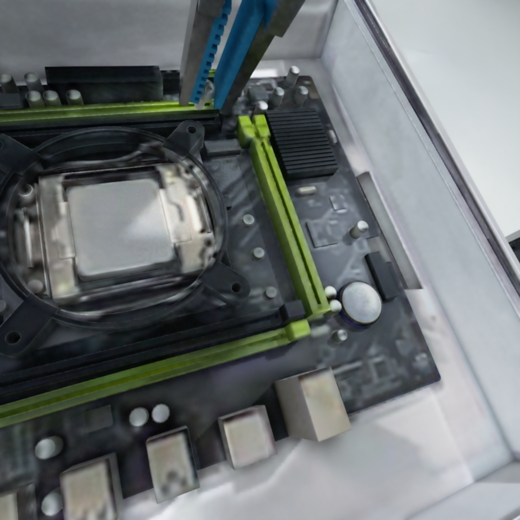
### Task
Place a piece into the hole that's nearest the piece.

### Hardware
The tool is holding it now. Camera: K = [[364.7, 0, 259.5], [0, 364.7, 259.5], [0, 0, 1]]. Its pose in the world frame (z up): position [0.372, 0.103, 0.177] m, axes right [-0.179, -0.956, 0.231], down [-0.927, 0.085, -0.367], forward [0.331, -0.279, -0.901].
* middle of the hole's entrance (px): (191, 129)
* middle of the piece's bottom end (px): (198, 106)
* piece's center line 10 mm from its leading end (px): (203, 94)
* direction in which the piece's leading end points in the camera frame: [-0.36, 0.10, 0.93]
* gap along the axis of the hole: 12.7 mm
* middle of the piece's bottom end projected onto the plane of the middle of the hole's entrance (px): (196, 126)
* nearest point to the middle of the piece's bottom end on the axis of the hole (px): (193, 109)
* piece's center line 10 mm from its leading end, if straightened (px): (200, 88)
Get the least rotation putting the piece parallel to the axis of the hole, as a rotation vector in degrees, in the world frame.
[-5, 16, 0]
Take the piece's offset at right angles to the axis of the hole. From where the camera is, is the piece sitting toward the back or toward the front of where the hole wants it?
back
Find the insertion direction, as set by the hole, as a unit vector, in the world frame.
[0.00, 0.00, -1.00]
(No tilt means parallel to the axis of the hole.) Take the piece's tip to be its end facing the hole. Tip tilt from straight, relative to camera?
15° away from the camera.
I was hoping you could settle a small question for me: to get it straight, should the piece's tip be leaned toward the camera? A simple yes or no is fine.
Yes
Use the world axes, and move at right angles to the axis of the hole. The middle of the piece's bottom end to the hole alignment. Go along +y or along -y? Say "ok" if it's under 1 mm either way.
+y
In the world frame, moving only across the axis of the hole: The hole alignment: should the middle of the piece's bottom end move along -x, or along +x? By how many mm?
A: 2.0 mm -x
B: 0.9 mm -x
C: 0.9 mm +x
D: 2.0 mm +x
A
